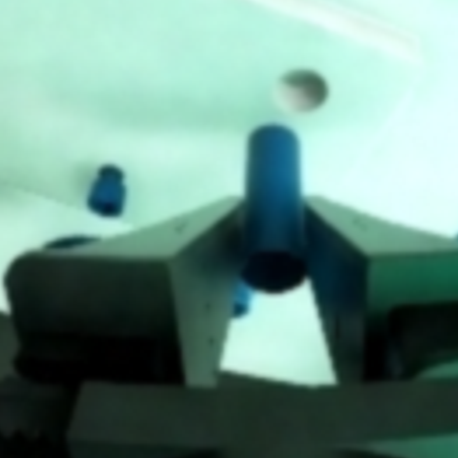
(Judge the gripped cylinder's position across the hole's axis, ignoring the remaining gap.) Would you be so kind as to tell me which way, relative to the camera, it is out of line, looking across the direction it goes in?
Away from the camera
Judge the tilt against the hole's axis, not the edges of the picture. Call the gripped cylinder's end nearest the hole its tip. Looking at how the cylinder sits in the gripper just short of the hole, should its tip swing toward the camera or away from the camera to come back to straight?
Its tip should swing 4° toward the camera.
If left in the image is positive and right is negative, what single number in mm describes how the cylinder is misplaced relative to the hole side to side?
+8.4 mm
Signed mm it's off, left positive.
8.4 mm
